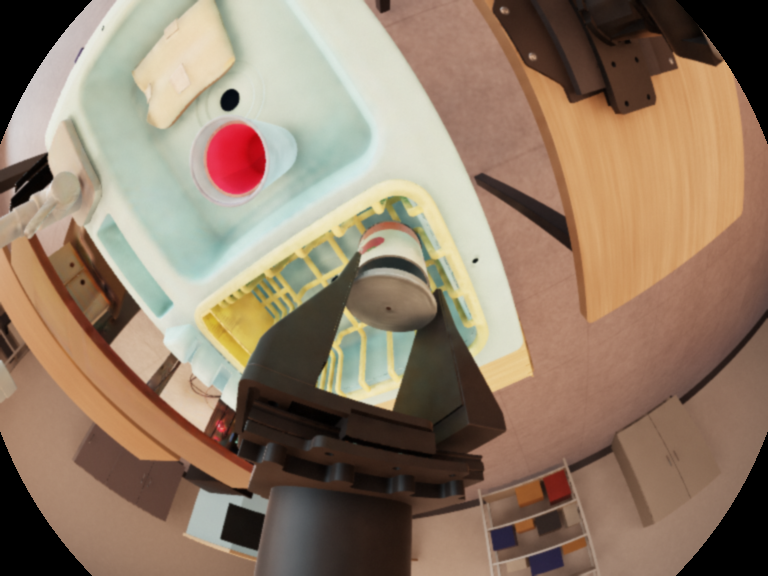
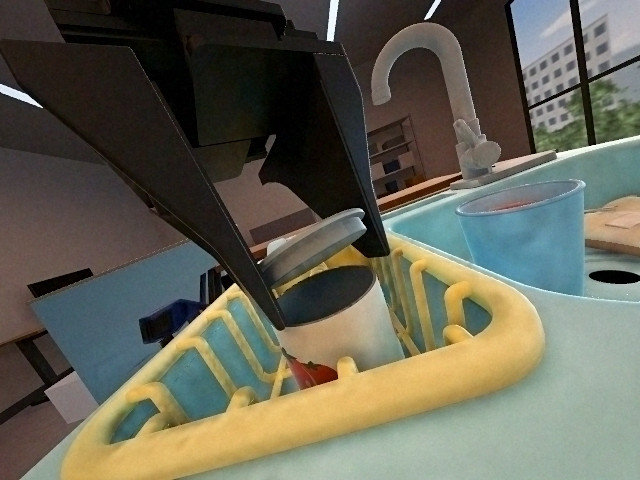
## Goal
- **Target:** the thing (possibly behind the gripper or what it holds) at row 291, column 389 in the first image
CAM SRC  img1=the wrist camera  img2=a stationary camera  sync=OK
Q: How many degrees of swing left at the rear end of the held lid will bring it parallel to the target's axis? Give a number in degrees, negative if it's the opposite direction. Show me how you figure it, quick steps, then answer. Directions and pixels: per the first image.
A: Leading end at (391, 296)
10 mm back along its center line: (388, 312)
If it were straight, that would be at (391, 307)
The difference has a component of 3.8 px left
At about 2.11 px/mm, that's 3.8 / 2.11 = 1.8 mm
Its rear end leans asin(1.8 / 10) = 10° that way, so its leading end points right
=> -10
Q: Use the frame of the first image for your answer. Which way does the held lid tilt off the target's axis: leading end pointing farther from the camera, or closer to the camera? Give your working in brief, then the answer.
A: If it were straight, the held lid would be seen about 33° from end-on
It's seen about 53° from end-on
Its rear end leans 53 - 33 = 20° farther from the camera, so its leading end points closer to the camera
=> Closer
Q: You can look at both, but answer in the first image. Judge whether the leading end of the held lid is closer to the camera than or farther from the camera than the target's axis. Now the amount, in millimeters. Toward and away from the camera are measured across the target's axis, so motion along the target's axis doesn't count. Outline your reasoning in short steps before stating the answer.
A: The first image: leading end at (391, 296), target at (389, 291)
The second image: leading end at (319, 260), target at (321, 290)
Let g be the gap along the axis, d the offset away from the first image's camera, and s the offset to the right in the first image
s ≈ 0.8 mm
In the first image it looks 2.4 mm out along the axis: 0.52 g + 0.85 d = 2.4
In the second image it looks 10.1 mm out along the axis: 0.92 g + 0.23 d - 0.31 s = 10.1
Solving: g = 12.4 mm, d = -4.8 mm
=> Closer, 4.8 mm
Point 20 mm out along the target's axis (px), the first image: (390, 312)
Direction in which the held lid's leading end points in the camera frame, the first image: [0.17, -0.76, 0.62]
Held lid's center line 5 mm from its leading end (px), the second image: (312, 249)
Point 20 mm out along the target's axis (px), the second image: (302, 243)
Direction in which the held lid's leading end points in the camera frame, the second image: [0.52, 0.84, -0.17]
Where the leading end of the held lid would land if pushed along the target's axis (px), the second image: (330, 290)
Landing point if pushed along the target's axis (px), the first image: (391, 283)
